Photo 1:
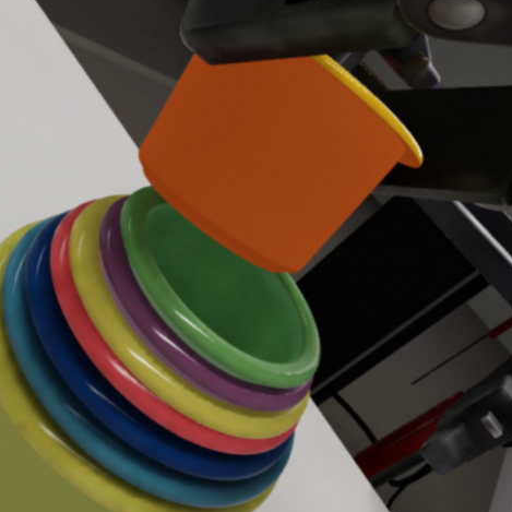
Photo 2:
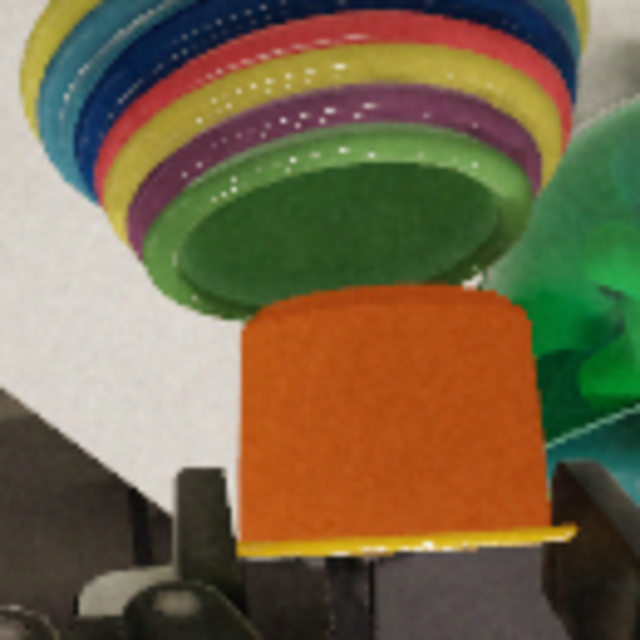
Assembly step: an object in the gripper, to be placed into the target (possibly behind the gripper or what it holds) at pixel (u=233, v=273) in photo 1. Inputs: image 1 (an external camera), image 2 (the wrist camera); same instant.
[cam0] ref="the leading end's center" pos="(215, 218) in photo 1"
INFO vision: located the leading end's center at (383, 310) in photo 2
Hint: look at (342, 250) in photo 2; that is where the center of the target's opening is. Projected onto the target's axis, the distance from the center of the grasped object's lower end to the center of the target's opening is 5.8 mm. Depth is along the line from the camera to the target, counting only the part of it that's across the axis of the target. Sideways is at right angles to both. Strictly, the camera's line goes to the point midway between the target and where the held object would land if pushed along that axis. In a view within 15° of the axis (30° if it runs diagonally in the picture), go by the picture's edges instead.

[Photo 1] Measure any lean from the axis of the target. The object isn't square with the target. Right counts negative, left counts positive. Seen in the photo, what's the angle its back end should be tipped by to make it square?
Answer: -7.1°
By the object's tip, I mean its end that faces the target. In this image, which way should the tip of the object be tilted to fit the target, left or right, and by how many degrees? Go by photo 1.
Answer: Left, 7.1 degrees
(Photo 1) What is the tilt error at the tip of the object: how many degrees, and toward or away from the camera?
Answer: 11.3° toward the camera
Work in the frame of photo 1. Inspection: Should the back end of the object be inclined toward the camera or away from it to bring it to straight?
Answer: The back end should be inclined 11.3° toward the camera.
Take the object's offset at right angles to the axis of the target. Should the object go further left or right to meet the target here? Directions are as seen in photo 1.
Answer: right
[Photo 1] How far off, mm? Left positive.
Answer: 11.1 mm
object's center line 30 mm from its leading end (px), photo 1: (304, 96)
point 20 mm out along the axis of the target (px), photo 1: (298, 210)
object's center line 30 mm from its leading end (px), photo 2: (393, 520)
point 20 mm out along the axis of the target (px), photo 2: (366, 385)
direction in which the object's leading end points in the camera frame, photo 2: [-0.03, -0.99, 0.16]
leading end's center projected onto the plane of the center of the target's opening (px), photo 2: (376, 274)
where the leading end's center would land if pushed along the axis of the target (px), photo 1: (199, 236)
